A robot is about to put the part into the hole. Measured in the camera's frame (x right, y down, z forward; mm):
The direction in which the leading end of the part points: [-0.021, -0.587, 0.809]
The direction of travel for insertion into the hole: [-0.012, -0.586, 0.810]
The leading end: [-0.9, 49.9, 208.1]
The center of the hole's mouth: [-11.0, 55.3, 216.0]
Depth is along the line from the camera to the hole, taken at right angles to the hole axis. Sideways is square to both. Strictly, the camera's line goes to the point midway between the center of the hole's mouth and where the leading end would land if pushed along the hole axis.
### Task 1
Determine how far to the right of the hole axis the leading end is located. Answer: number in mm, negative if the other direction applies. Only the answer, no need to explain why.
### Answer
9.8

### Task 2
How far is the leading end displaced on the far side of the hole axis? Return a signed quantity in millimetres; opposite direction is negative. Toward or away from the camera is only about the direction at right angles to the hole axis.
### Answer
-9.3

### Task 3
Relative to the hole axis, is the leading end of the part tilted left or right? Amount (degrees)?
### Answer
0°
